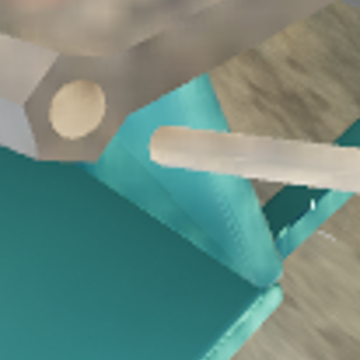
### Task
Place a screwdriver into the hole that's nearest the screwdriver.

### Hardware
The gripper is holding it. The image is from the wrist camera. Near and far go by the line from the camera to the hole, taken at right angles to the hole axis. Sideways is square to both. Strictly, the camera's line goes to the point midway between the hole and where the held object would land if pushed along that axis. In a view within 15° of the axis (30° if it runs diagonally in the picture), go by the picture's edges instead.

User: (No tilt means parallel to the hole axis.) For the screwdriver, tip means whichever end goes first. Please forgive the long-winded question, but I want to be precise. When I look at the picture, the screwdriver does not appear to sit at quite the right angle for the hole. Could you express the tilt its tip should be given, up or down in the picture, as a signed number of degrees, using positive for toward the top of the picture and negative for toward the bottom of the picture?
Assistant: +8°
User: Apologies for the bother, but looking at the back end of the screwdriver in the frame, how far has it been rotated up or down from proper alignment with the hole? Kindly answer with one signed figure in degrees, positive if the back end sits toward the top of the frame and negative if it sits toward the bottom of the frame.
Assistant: +8°
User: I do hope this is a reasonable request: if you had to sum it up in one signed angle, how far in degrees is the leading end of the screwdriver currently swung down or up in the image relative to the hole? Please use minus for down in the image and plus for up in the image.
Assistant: -8°
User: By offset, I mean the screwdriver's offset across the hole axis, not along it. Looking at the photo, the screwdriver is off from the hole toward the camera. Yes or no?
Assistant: No
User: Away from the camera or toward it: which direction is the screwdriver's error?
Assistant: Away from the camera.
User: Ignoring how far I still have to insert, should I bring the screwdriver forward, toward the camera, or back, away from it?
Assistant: I should bring it forward.
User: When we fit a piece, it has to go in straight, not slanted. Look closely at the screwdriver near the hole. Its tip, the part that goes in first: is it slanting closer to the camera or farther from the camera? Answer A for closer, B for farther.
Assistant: A
